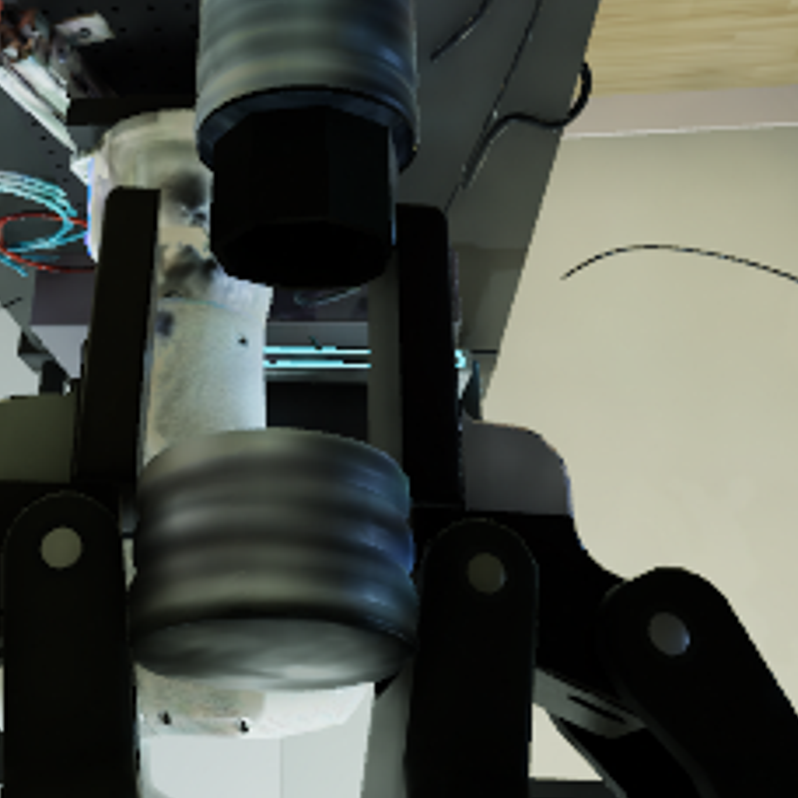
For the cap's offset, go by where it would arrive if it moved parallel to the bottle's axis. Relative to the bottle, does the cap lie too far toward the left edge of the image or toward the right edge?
It lies too far toward the left edge.
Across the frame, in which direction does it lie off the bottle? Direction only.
left
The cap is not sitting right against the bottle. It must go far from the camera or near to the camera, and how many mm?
Far from the camera, by 4.1 mm.
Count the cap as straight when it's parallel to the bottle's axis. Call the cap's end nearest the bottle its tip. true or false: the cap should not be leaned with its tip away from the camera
true
